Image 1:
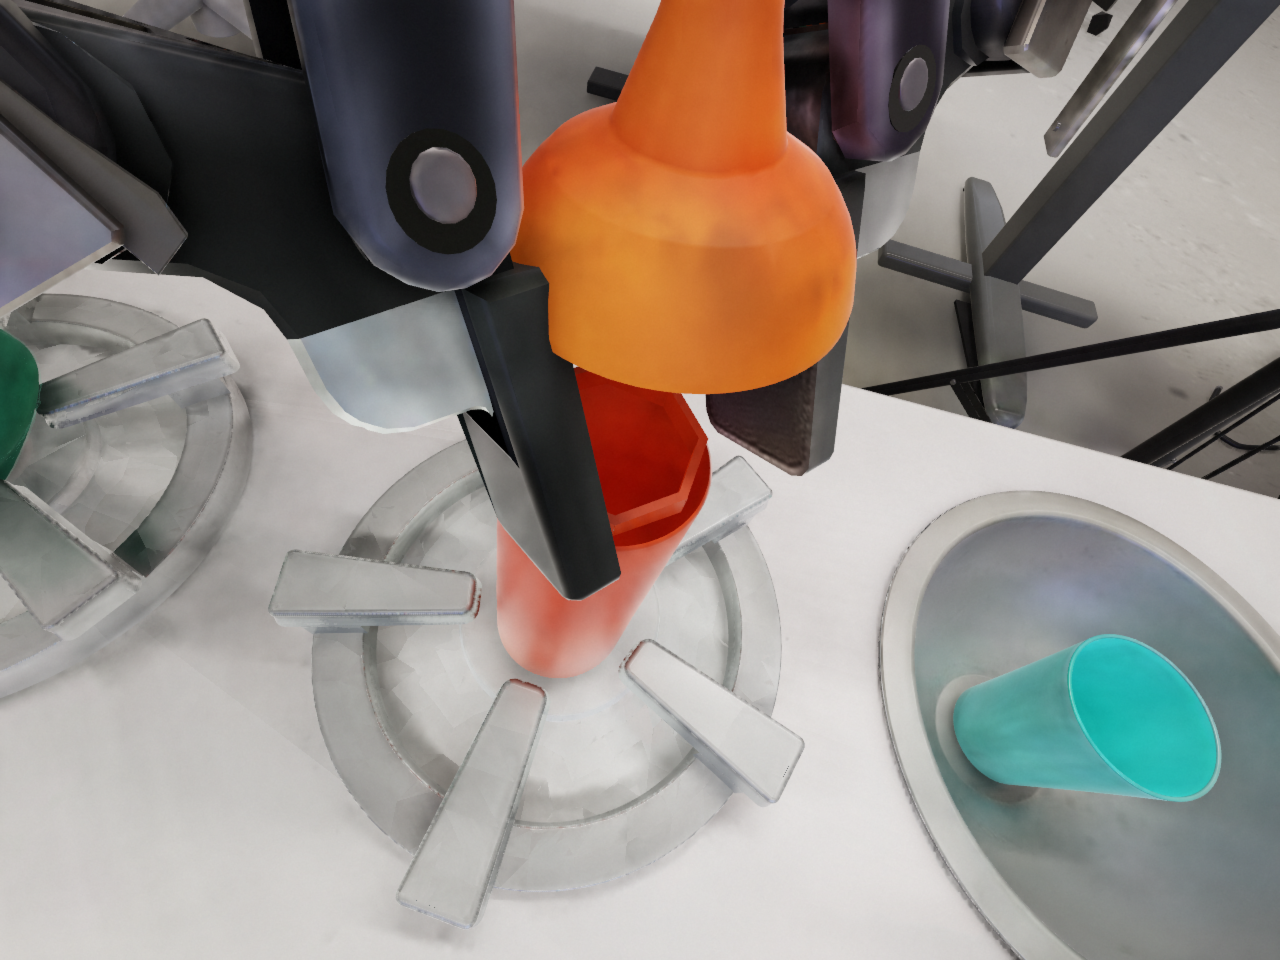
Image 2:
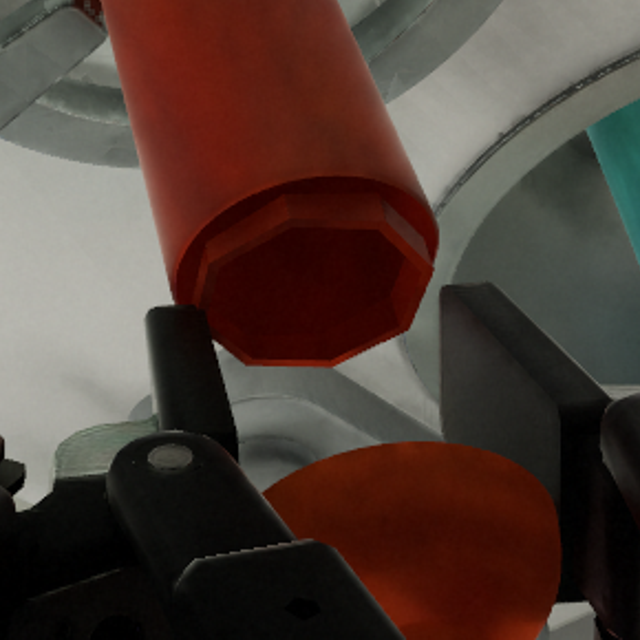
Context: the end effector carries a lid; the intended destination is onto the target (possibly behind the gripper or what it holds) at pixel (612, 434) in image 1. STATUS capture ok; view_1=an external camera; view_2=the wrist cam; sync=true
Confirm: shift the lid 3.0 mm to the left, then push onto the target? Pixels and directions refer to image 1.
No. Tilt the lid's back end 5° to the right and 4° nearer to the camera, pivoting on its leading end. Then make that move, and guide it straight on.
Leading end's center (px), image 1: (674, 270)
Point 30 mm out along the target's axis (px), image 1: (643, 275)
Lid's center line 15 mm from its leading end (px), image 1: (698, 103)
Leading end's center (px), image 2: (385, 548)
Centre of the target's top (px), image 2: (312, 297)
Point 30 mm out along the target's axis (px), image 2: (367, 518)
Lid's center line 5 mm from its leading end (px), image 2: (396, 590)
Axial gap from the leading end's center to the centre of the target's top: 32.1 mm
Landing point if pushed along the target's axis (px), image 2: (324, 310)
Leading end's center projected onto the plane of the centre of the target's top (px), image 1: (631, 442)
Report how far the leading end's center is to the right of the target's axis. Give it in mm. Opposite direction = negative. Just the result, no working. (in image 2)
1.1
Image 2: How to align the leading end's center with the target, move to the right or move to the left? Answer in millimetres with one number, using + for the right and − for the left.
-1.1
